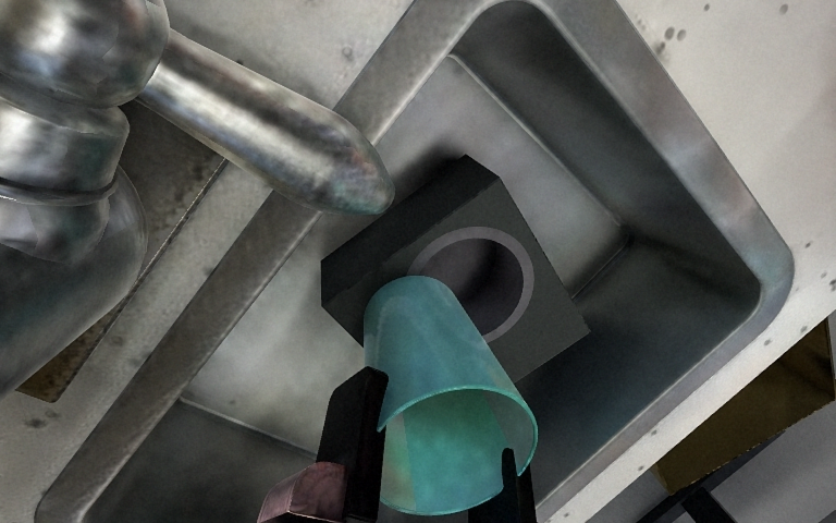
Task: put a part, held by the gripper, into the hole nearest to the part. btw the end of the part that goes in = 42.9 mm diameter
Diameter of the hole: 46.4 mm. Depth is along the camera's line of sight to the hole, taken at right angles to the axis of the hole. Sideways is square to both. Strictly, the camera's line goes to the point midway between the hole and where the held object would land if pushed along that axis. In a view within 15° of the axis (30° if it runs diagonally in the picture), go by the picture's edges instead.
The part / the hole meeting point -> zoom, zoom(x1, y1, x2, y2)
zoom(220, 160, 560, 500)
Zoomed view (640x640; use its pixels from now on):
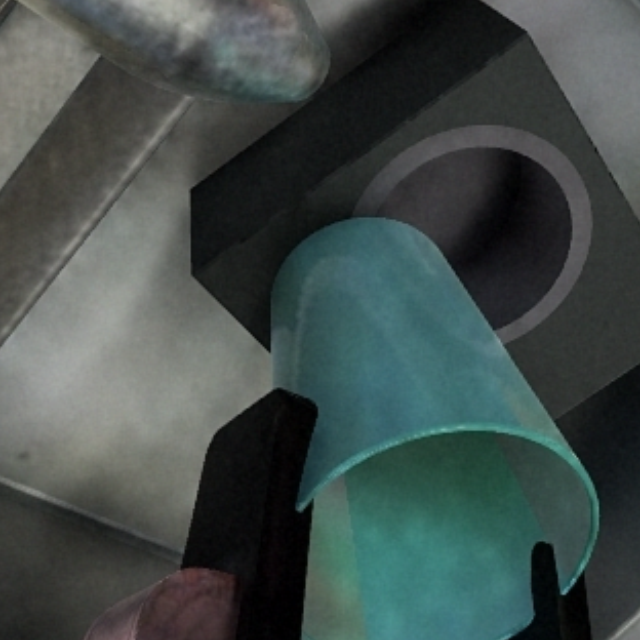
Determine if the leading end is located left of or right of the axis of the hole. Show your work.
Leading end at (361, 295), hole at (470, 247)
Gap along the axis ≈ 0.5 mm
Pushed straight in, it lands at (361, 294)
Its miss has a component of 119.0 px left
Scale that way ≈ 4.73 px/mm
Offset = 119.0 / 4.73 = 25.2 mm
=> left
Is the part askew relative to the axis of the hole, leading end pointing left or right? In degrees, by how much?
1 degree right
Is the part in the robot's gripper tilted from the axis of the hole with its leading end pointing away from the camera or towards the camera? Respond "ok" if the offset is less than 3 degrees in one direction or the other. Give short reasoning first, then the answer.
Leading end at (361, 295)
50 mm back along its center line: (418, 471)
If it were straight, that would be at (422, 466)
The difference has a component of 2.7 px away from the camera
At about 4.65 px/mm, that's 2.7 / 4.65 = 0.6 mm
Its back end leans asin(0.6 / 50) = 1° that way, so its leading end points towards the camera
=> ok
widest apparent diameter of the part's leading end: 182 px
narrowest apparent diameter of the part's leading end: 150 px
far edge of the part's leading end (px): (396, 358)
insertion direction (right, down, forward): [-0.21, -0.42, 0.88]
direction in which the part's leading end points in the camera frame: [-0.19, -0.44, 0.88]
